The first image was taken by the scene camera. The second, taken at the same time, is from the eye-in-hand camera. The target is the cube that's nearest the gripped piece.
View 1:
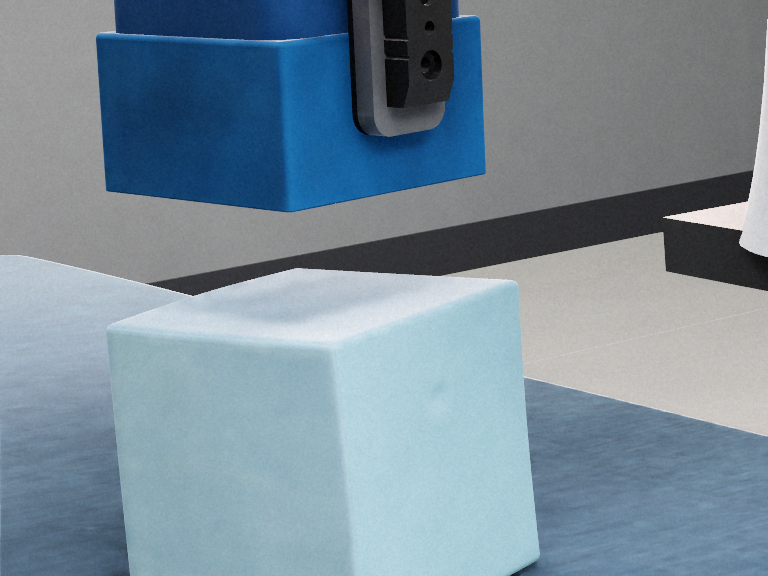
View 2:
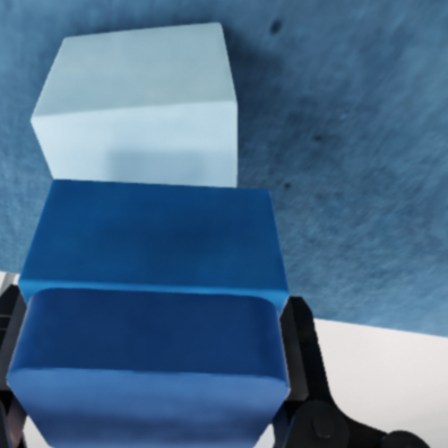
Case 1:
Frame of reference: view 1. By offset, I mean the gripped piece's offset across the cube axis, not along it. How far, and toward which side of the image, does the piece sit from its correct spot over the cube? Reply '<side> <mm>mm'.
left 1.1mm
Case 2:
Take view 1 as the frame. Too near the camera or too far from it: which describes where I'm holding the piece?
Too far from it.
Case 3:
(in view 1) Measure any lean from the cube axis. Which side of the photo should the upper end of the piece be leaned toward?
The left.
